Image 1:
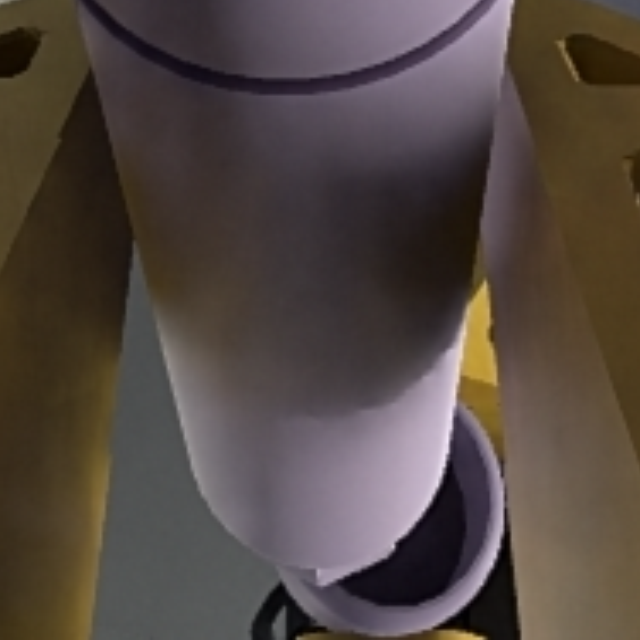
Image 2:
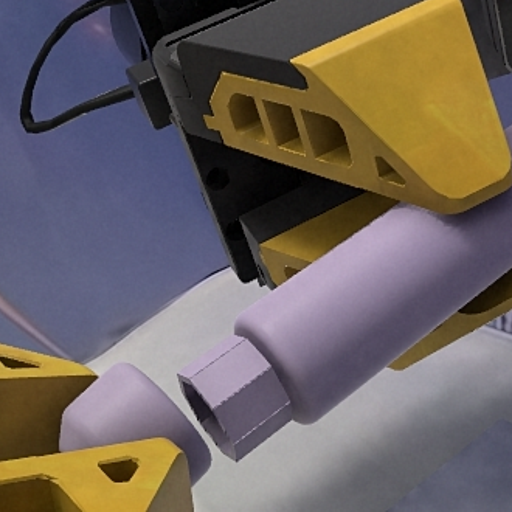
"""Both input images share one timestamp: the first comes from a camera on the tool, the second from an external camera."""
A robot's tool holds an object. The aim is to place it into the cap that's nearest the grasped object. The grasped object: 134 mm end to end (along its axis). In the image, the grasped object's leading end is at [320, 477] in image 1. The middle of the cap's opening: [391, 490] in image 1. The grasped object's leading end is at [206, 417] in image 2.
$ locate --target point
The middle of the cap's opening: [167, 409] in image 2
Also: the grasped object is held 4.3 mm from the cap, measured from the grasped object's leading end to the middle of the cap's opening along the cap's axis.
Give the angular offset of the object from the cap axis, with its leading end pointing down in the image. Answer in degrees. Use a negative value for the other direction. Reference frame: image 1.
6
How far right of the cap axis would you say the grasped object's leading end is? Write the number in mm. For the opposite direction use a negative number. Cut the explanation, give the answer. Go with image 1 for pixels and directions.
-7.0
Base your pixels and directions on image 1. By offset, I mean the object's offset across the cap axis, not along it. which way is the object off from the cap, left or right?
left
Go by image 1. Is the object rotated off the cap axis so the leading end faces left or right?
right
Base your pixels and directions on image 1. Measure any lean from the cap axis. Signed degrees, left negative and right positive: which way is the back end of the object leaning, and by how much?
-7°
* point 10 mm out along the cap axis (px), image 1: [408, 467]
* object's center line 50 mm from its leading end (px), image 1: [308, 241]
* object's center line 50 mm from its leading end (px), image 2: [427, 253]
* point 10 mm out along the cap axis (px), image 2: [213, 364]
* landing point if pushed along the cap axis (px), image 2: [186, 437]
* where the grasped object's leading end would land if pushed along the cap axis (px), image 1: [315, 487]
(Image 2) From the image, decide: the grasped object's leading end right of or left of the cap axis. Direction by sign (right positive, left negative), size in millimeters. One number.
5.1
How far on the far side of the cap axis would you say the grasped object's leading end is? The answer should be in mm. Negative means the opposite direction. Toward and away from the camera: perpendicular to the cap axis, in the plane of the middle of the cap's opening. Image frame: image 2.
4.8
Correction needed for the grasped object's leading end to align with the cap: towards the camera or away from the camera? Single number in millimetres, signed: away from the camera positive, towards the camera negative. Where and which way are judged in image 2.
-4.8
